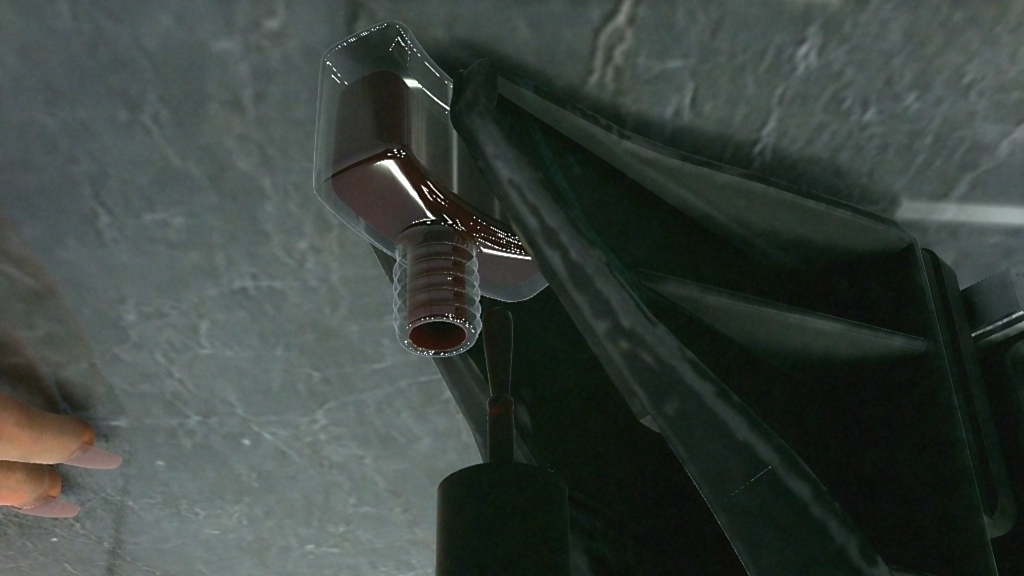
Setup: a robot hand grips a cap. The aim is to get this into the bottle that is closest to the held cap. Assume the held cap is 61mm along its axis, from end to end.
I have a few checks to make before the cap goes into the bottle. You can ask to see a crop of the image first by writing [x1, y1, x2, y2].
[320, 240, 610, 530]
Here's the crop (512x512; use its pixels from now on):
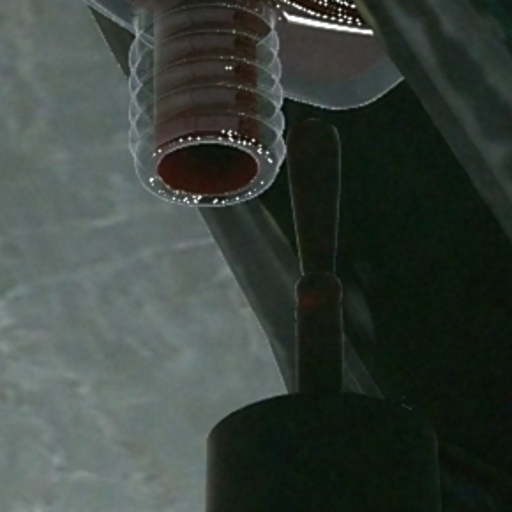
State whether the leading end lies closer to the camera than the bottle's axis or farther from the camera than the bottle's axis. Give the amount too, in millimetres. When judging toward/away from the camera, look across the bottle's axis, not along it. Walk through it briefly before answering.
Leading end at x=312, y=128, bottle at x=207, y=170
Gap along the axis ≈ 0.4 mm
Pushed straight in, it lands at x=312, y=124
Its miss has a component of 44.8 px closer to the camera
Scale that way ≈ 7.1 px/mm
Offset = 44.8 / 7.1 = 6.3 mm
Answer: 6.3 mm closer
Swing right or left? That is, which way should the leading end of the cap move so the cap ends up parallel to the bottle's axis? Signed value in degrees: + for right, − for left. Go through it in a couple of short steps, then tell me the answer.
Leading end at x=312, y=128
20 mm back along its center line: x=317, y=375
If it were straight, that would be at x=319, y=380
The difference has a component of 2.5 px left
At about 14.93 px/mm, that's 2.5 / 14.93 = 0.2 mm
Its back end leans asin(0.2 / 20) = 1° that way, so its leading end points right
Answer: -1
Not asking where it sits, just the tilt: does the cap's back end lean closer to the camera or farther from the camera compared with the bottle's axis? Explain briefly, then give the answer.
Leading end at x=312, y=128
20 mm back along its center line: x=317, y=375
If it were straight, that would be at x=319, y=380
The difference has a component of 5.0 px closer to the camera
At about 6.41 px/mm, that's 5.0 / 6.41 = 0.8 mm
Its back end leans asin(0.8 / 20) = 2° that way, so its leading end points farther from the camera
Answer: closer
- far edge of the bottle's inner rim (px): x=208, y=195
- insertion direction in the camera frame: [-0.03, -0.83, 0.55]
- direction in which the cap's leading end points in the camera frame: [-0.02, -0.81, 0.59]
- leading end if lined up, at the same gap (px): x=207, y=174
